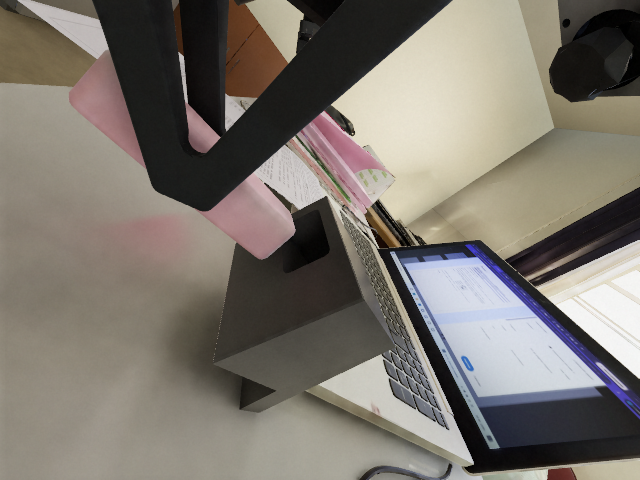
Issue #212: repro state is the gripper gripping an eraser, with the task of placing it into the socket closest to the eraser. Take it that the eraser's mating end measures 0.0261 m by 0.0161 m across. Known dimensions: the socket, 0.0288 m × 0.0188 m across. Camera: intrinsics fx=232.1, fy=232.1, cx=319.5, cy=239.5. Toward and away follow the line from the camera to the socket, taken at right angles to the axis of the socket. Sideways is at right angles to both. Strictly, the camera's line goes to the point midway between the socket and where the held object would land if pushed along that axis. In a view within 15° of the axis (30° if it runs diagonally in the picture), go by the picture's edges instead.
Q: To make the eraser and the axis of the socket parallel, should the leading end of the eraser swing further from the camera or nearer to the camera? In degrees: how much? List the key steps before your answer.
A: If it were straight, the eraser would be seen about 58° from end-on
It's seen about 71° from end-on
Its tail end leans 71 - 58 = 13° further from the camera, so its leading end points nearer to the camera
So: 13° further
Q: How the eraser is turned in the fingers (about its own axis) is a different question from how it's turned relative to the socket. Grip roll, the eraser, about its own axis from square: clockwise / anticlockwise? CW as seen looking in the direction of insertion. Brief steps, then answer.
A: Across its leading end, its midline runs from [264, 251] to [295, 224]
Square in the fingers, that would run from [264, 249] to [295, 225]
So it's rolled about 9° anticlockwise
So: Anticlockwise
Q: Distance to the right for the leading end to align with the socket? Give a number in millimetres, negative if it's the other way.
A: 6.6
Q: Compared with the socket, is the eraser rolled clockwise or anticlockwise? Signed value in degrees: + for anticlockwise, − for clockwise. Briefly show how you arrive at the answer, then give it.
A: Across its leading end, its midline runs from [264, 251] to [295, 224]
Matched to the socket, that would run from [264, 249] to [295, 225]
So it's rolled about 11° anticlockwise
So: 11
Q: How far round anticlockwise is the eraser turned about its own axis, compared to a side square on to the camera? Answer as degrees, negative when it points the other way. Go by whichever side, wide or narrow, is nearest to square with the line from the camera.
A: -15
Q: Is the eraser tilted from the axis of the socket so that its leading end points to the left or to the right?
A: Right
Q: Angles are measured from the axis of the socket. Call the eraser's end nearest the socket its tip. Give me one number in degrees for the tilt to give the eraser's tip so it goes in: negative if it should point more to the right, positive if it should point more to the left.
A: +7°
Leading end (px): [279, 237]
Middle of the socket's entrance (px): [302, 238]
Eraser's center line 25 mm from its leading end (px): [225, 186]
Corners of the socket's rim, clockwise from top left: [281, 227], [318, 207], [331, 253], [283, 275]
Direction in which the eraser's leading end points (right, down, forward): [0.62, 0.65, 0.44]
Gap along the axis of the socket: 7.0 mm
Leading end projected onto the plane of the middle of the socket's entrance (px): [289, 249]
